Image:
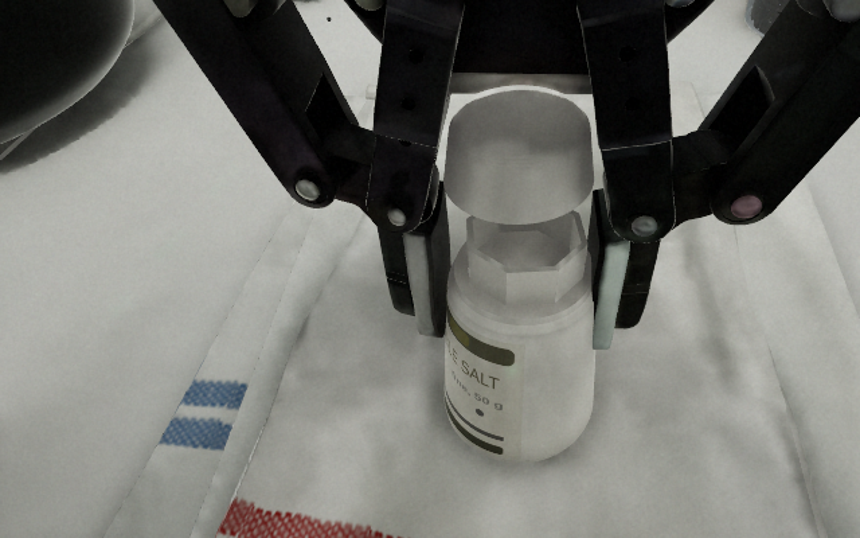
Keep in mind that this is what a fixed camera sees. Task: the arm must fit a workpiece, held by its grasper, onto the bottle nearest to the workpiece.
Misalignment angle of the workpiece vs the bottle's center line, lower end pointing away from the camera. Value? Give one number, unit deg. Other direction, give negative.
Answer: -1
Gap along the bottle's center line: 11 mm
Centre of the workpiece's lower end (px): x=517, y=175
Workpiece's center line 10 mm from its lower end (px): x=519, y=136

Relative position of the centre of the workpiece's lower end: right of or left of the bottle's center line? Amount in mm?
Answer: Left, 2 mm

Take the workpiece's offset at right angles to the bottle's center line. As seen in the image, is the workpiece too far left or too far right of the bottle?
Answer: Too far left

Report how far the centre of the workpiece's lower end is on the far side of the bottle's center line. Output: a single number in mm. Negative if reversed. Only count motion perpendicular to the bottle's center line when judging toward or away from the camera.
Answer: 5

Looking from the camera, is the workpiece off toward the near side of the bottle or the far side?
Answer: Far side
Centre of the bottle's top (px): x=525, y=231
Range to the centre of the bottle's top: 14.7 cm
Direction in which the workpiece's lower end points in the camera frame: [0.07, 0.73, 0.68]
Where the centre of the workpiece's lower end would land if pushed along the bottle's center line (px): x=516, y=215
